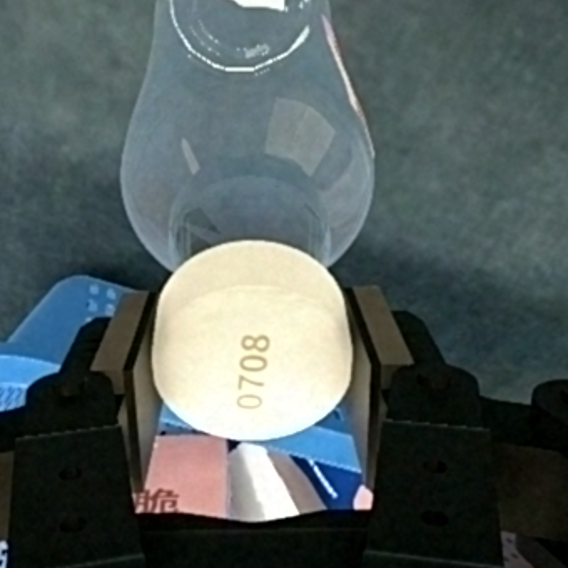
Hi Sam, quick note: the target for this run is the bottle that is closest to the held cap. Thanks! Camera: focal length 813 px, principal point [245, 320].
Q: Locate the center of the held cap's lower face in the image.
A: [251, 315]

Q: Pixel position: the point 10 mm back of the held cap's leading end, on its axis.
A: [251, 349]

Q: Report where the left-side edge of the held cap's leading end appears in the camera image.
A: [158, 318]

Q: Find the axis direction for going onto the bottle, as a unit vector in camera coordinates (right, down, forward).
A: [-0.01, -0.63, 0.78]

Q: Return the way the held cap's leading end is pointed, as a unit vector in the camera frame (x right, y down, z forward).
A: [-0.01, -0.62, 0.78]

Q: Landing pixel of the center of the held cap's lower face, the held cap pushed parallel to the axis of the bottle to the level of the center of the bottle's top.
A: [250, 279]

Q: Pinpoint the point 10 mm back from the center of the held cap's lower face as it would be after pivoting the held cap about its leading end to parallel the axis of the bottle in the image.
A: [252, 349]

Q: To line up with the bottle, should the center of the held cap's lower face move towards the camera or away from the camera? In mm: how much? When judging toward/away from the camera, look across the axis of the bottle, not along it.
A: towards, 2.4 mm

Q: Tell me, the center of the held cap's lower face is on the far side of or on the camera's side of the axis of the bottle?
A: far side

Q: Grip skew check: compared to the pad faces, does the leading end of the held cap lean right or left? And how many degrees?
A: 0 degrees
